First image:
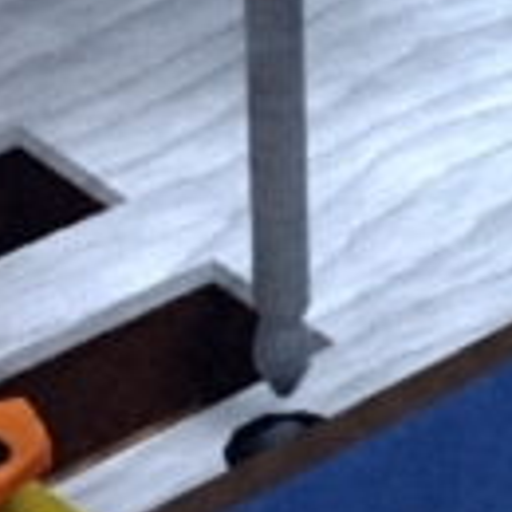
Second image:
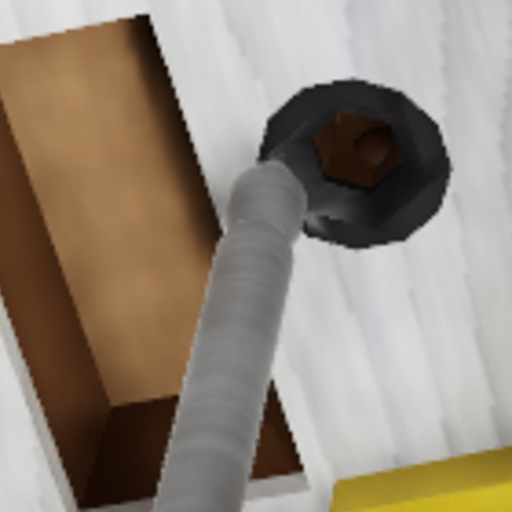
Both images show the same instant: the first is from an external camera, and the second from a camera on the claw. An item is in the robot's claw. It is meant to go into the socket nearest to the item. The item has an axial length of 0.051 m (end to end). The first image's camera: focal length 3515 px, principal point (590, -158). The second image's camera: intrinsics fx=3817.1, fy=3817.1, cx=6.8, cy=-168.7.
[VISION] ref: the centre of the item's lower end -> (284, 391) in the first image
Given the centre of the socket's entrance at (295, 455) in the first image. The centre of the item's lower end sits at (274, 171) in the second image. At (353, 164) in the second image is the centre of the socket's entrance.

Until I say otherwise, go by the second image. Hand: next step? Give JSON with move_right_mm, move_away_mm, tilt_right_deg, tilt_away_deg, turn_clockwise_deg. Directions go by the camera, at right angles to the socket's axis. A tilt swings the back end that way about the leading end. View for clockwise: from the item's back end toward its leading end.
{"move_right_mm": 3.9, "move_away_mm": -0.1, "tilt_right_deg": -1, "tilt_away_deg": -4, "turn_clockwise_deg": 0}
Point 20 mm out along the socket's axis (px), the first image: (307, 217)
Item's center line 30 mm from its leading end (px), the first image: (274, 34)
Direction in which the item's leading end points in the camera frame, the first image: [-0.02, 0.87, 0.50]
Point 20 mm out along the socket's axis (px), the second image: (307, 364)
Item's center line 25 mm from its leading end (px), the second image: (208, 461)
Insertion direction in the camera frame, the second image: [0.19, -0.40, 0.90]
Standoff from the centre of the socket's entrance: 0.0026 m
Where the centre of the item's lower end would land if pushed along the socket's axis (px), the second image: (280, 147)
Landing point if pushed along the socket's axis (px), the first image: (282, 421)
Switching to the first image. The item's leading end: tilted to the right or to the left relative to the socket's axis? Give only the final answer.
Right
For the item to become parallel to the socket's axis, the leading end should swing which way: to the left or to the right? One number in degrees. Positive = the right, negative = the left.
-3
